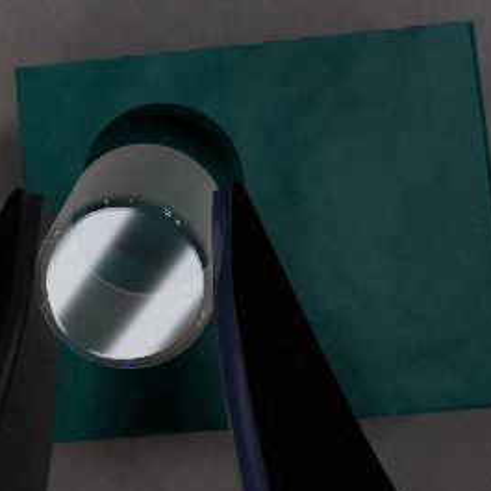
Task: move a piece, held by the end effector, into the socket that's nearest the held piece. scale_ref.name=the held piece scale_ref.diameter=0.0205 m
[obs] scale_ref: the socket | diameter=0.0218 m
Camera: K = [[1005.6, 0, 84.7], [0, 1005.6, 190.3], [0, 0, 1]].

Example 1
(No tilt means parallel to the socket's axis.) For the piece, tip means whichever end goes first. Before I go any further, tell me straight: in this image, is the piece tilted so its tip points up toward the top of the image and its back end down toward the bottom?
Yes
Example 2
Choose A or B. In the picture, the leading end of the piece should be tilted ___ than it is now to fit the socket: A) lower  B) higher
A
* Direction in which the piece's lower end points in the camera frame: [0.15, -0.23, 0.96]
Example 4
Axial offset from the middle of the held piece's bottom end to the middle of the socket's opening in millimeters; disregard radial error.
Unclear from nearly end-on: about 0 to 15 mm. A side view would help.
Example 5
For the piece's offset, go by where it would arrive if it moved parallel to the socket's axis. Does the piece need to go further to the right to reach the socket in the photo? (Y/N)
Y
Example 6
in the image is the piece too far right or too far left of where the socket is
too far left
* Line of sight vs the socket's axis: 5°
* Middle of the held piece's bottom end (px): (146, 222)
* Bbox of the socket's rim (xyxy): [82, 102, 243, 263]
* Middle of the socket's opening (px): (162, 182)
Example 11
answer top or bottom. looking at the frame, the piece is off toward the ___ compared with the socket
bottom
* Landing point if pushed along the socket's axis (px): (146, 224)
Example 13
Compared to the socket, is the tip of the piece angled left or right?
Right.
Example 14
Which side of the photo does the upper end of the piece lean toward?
The left.
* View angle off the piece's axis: 16°
